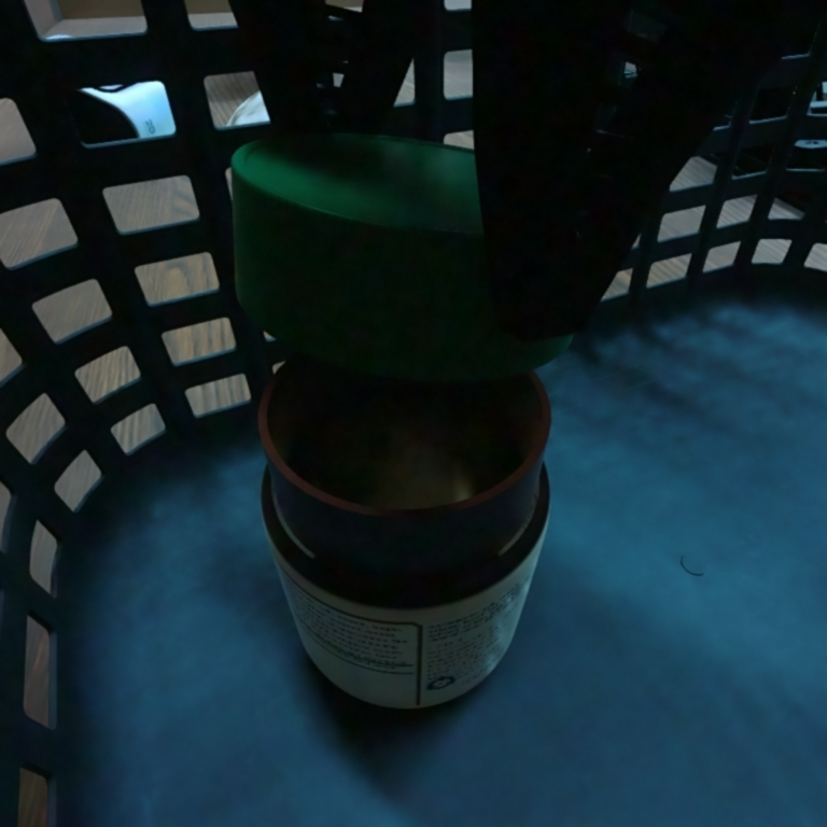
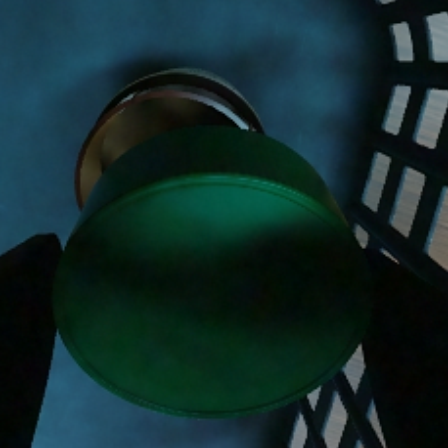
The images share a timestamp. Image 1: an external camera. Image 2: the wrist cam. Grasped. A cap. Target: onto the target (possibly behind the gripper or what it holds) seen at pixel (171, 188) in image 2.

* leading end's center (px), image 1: [409, 292]
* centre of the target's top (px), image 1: [405, 399]
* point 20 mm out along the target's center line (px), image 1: [404, 316]
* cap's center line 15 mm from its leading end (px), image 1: [419, 218]
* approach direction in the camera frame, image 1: [0.00, 0.73, 0.68]
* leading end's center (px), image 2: [209, 244]
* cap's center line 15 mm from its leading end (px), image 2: [211, 287]
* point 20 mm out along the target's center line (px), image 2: [163, 216]
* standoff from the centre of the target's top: 16.0 mm
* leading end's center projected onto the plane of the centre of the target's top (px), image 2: [209, 218]
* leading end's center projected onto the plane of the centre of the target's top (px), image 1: [409, 354]
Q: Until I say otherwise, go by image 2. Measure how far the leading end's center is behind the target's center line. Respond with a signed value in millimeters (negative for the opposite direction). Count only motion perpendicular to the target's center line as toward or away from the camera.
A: +8.1
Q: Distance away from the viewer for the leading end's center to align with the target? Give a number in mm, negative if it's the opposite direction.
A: -8.1
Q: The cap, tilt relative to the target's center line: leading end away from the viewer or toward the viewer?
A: toward
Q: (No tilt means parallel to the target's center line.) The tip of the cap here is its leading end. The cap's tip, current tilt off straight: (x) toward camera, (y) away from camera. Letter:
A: x
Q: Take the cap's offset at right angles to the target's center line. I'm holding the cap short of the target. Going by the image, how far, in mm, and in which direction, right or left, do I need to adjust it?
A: 12.8 mm, left
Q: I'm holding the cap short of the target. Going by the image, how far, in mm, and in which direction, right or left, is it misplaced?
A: 12.8 mm, right
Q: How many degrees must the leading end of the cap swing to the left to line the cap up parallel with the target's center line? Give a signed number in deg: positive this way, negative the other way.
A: -3
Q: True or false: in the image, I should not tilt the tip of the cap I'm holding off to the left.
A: True
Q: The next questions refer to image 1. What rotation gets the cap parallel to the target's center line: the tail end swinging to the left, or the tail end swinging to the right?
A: left
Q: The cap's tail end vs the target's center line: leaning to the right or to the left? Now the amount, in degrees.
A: 7° right
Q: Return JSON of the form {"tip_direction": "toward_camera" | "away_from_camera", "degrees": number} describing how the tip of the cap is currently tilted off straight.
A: {"tip_direction": "toward_camera", "degrees": 7}
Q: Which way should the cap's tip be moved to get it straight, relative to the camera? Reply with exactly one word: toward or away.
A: away
